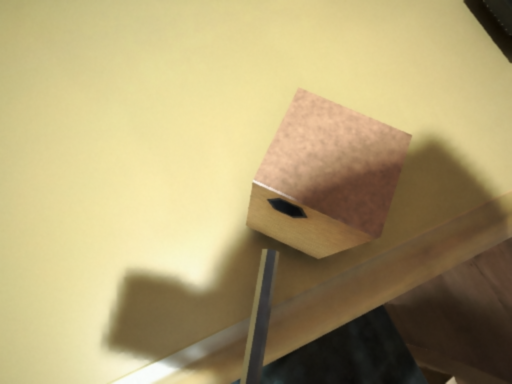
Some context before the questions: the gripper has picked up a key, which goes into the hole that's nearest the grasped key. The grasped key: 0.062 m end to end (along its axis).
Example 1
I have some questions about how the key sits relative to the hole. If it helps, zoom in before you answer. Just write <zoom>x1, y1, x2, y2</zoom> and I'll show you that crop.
<zoom>140, 160, 360, 380</zoom>
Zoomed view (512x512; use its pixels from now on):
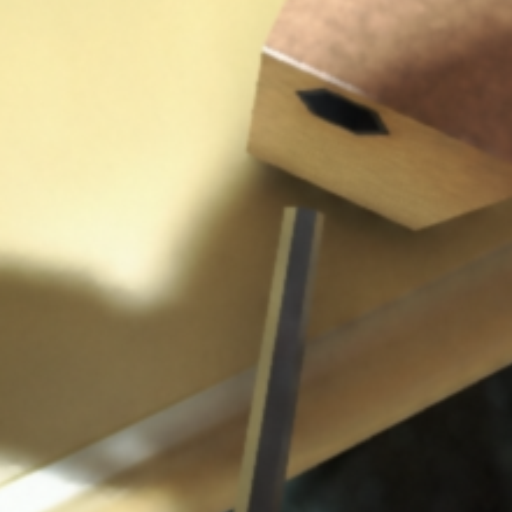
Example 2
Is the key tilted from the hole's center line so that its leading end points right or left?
left
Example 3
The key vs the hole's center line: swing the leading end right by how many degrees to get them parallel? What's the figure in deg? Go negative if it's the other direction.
14
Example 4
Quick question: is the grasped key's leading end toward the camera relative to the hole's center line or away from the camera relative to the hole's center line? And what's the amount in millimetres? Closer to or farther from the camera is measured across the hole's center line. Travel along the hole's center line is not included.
toward, 4.2 mm
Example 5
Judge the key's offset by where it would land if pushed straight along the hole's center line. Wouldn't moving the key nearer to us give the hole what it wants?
No
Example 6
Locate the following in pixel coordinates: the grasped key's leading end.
x=304, y=211
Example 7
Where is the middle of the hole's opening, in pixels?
x=342, y=113
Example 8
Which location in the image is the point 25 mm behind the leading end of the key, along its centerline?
x=263, y=467
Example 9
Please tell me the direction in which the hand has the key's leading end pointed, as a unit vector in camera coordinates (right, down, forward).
[0.18, -0.92, 0.34]
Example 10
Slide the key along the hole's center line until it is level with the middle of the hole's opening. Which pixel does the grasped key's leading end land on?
x=350, y=104
